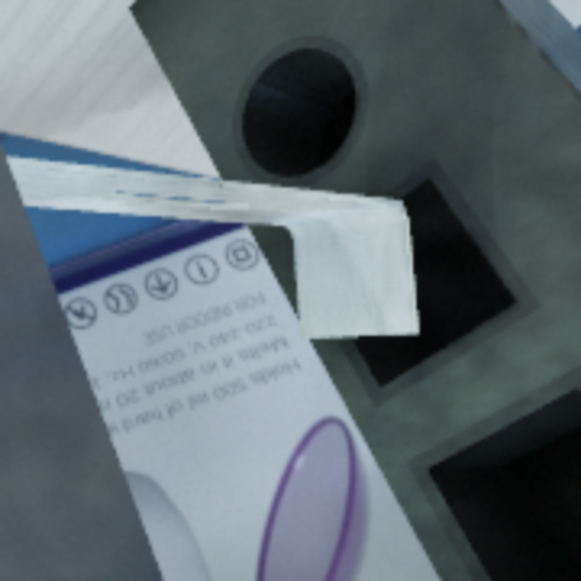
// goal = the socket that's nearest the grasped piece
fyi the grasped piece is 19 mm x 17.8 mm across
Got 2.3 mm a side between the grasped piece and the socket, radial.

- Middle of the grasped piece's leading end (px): [353, 273]
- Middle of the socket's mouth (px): [404, 283]
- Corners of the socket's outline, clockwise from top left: [311, 267], [429, 177], [517, 302], [380, 388]
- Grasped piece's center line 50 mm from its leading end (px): [66, 260]
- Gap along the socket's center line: 13 mm
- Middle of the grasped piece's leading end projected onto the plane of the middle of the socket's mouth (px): [400, 282]
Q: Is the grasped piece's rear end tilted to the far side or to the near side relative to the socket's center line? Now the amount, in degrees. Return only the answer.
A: Far side, 6°
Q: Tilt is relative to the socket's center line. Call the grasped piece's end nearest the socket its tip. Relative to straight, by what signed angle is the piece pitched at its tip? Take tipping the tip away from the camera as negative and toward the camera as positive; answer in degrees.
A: +6°
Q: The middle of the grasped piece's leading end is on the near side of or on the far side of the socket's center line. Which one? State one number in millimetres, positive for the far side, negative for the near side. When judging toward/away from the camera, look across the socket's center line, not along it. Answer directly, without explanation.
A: 1
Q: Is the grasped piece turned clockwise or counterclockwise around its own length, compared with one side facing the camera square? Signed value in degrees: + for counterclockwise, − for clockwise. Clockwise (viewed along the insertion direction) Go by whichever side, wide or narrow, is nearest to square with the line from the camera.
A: 8
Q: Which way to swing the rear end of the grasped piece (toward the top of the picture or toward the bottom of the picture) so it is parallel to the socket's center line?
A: Up
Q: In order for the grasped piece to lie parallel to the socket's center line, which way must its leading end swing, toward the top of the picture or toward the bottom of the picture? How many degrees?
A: Down, 5°
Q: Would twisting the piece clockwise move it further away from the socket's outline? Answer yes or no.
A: Yes
